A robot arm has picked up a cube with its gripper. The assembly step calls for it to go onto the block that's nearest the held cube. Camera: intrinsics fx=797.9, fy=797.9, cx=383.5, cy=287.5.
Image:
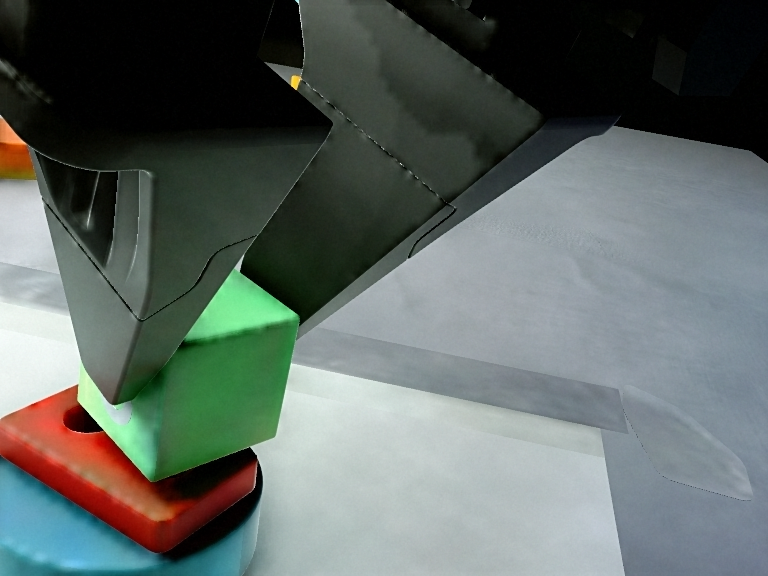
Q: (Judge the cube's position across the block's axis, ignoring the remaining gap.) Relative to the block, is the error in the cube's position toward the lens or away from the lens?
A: Away from the lens

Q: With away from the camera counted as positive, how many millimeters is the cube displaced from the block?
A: 1.4 mm

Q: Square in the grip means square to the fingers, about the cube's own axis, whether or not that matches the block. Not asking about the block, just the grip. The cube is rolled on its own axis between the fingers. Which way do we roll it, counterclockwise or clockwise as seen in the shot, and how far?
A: Counterclockwise, 2.2°

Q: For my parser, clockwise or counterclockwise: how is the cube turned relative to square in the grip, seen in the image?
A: clockwise

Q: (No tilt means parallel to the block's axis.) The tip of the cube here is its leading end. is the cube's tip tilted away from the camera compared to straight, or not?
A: yes

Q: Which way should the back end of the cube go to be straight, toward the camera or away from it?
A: Away from the camera, by 3.5°.

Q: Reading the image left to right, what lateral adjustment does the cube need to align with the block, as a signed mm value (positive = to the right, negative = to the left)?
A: -8.7 mm

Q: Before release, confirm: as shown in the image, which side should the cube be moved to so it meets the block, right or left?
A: Left

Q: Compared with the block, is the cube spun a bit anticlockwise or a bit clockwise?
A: clockwise

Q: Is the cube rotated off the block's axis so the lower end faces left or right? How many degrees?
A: 3.1 degrees left

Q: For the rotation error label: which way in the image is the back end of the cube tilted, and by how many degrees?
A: Right, 3.1°

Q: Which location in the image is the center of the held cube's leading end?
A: [177, 420]

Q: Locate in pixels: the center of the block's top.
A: [128, 437]

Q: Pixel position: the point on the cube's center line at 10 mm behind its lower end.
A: [183, 376]

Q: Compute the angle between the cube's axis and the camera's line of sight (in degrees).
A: 54.0

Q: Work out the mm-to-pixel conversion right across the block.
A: 5.6

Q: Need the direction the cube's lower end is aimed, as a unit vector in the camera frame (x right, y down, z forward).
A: [-0.22, 0.88, 0.41]

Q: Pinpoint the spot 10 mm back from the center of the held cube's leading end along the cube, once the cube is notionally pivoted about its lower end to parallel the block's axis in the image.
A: [180, 374]

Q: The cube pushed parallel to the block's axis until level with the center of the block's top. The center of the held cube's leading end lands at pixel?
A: [176, 433]

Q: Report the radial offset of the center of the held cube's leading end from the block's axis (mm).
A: 8.9

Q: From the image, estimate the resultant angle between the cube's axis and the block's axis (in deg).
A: 4.7
